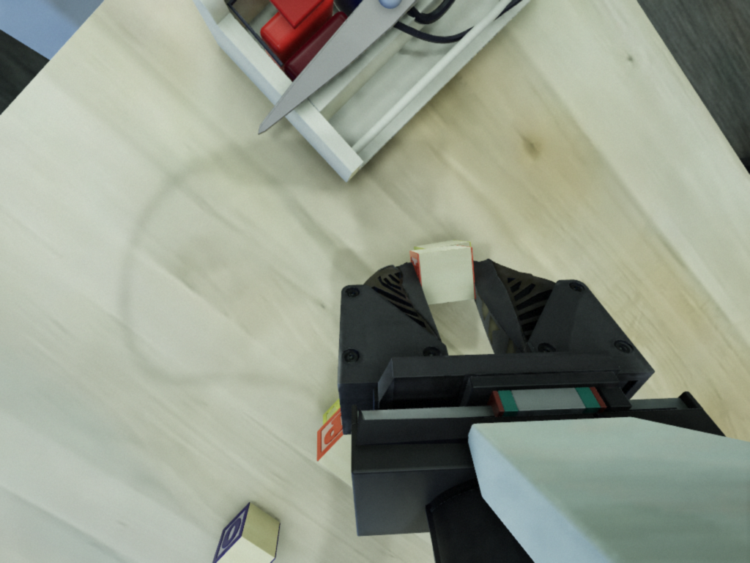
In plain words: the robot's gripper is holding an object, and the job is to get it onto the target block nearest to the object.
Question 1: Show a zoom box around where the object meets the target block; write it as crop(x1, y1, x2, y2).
crop(380, 200, 530, 350)
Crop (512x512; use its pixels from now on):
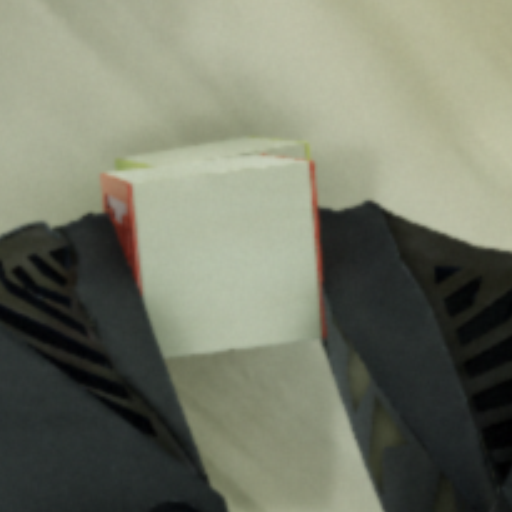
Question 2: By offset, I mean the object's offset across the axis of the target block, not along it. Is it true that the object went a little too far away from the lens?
No
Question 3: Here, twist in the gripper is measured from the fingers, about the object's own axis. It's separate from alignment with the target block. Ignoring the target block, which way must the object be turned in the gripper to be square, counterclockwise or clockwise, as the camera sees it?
It must be turned clockwise in the gripper.
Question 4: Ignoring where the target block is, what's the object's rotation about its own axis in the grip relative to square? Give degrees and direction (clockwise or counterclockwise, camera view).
6° counterclockwise
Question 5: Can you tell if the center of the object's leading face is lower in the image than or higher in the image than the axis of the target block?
Lower
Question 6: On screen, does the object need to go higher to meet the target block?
Yes
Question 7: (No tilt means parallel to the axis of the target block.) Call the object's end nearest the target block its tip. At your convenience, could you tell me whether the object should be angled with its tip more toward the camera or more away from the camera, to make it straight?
Toward
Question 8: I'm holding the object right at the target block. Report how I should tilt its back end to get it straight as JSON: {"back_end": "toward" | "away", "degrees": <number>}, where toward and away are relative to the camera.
{"back_end": "away", "degrees": 6}
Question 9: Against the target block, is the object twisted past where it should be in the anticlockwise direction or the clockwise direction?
clockwise
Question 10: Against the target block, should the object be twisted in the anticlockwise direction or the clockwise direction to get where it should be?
anticlockwise
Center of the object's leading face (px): (187, 241)
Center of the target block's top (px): (241, 230)
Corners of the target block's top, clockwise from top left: (155, 167), (309, 140), (324, 291), (174, 320)
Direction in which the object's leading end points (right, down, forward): [-0.05, -0.14, 0.99]
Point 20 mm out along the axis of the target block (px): (285, 244)
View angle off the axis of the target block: 23°
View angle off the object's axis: 14°
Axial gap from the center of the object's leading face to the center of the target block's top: 3 mm
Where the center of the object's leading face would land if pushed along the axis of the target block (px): (182, 239)
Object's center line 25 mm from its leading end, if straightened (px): (238, 260)
